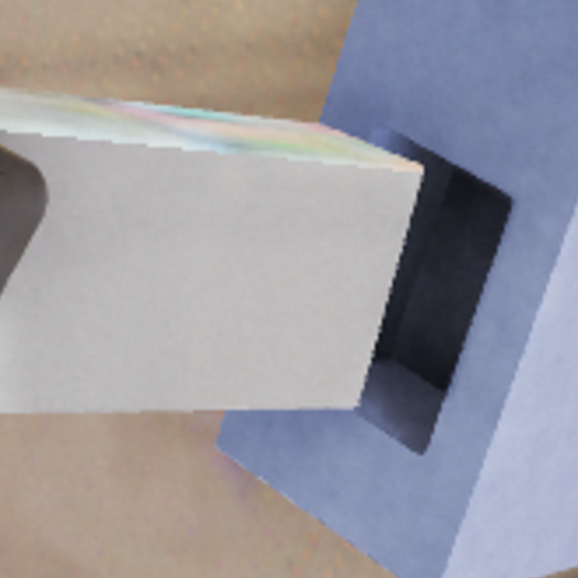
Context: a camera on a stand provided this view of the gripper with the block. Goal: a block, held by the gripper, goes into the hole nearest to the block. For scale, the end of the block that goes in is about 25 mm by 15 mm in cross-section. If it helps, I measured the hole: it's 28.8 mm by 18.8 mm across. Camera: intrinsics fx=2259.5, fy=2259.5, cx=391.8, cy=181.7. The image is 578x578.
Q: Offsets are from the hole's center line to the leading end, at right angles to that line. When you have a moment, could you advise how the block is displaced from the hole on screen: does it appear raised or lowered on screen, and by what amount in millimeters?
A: Raised, 3.0 mm
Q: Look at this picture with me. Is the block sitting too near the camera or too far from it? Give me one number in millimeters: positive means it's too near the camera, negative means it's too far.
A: -1.8 mm
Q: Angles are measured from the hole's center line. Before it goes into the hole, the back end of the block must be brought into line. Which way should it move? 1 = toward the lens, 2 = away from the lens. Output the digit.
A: 1
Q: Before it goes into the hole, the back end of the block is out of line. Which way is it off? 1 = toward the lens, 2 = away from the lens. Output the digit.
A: 2
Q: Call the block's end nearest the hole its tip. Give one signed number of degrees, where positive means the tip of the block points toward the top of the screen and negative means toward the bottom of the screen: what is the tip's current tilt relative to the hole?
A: -6
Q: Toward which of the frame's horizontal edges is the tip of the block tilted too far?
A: Toward the bottom edge
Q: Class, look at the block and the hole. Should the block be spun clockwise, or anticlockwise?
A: clockwise
